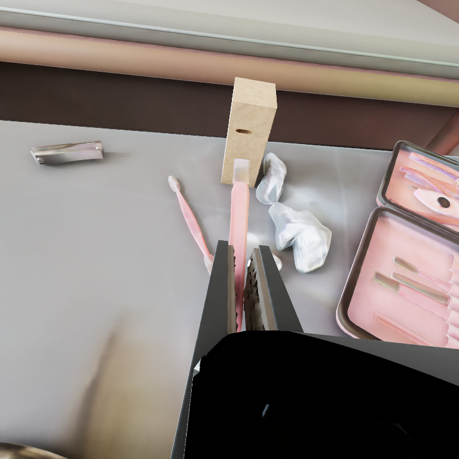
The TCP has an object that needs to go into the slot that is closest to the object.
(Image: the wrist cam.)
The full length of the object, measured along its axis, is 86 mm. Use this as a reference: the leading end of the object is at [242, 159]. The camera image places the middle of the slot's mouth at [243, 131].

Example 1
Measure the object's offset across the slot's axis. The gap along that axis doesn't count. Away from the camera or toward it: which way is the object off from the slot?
toward
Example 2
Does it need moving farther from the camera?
Yes.
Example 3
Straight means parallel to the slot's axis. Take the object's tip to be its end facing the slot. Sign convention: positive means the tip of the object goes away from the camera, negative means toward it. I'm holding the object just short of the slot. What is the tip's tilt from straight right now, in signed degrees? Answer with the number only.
-15
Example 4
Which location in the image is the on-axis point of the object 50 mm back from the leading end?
[237, 250]
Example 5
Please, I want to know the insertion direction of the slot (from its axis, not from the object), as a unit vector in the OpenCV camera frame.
[0.07, -0.80, 0.60]
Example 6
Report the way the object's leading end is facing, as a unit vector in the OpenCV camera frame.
[0.06, -0.93, 0.37]
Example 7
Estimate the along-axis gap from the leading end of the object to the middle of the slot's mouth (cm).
3.14 cm
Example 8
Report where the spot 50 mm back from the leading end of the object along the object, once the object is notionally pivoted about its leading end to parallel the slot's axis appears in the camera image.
[237, 237]
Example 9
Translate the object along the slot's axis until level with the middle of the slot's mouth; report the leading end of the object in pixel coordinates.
[244, 126]
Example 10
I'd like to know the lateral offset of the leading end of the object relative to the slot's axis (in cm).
0.31 cm
